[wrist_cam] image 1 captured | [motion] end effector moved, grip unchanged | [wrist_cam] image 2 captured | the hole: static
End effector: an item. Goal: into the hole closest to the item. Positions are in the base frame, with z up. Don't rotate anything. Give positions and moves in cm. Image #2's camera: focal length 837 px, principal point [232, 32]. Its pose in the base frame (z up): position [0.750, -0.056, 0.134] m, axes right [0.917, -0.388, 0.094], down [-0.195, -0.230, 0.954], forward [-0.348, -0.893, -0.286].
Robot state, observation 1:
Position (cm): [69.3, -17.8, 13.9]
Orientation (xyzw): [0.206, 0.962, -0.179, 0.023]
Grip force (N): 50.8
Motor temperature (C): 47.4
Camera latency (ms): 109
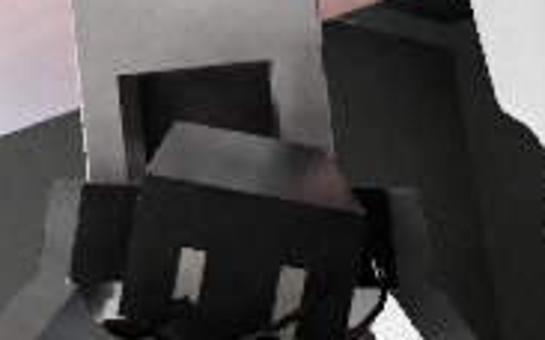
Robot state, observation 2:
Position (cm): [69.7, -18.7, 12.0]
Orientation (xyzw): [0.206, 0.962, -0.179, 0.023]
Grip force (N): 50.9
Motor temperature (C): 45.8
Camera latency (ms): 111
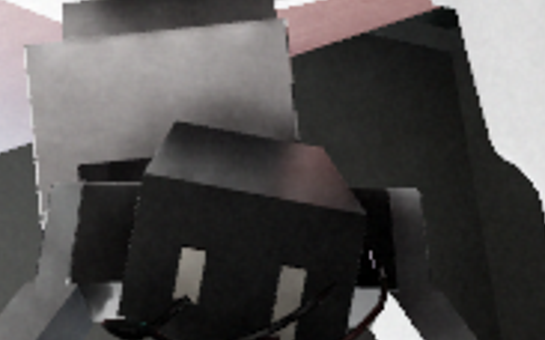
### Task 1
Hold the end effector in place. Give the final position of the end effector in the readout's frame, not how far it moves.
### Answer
[69.7, -18.7, 12.0]
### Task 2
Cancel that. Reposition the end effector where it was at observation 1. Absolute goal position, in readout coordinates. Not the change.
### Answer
[69.3, -17.8, 13.9]
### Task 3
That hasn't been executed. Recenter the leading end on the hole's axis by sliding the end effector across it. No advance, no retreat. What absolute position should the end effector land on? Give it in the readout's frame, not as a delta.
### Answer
[68.2, -18.3, 12.6]
